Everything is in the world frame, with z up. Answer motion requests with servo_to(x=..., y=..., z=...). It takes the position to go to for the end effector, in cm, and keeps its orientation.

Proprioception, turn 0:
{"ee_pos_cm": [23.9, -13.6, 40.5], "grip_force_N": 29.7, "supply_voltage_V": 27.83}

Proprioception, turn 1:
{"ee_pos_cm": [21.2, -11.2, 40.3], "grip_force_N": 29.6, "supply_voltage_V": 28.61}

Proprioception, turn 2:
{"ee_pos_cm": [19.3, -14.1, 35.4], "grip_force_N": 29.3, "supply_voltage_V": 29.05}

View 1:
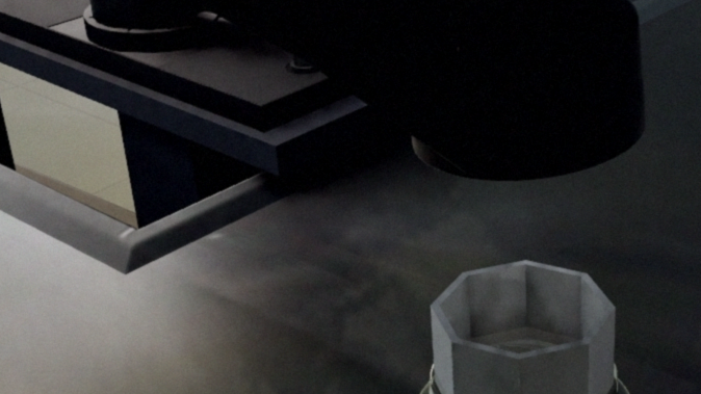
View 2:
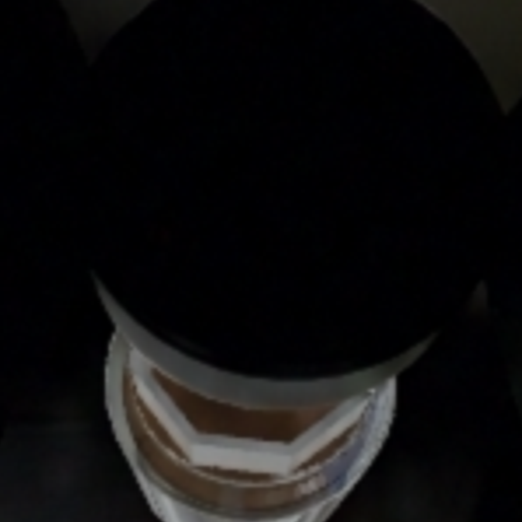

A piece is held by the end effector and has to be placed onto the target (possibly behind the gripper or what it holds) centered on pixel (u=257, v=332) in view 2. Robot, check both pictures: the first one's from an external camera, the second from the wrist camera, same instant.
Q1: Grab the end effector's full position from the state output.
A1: [19.3, -14.1, 35.4]
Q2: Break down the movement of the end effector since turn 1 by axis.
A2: [-1.9, -2.9, -4.9]
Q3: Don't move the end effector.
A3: servo_to(x=19.3, y=-14.1, z=35.4)
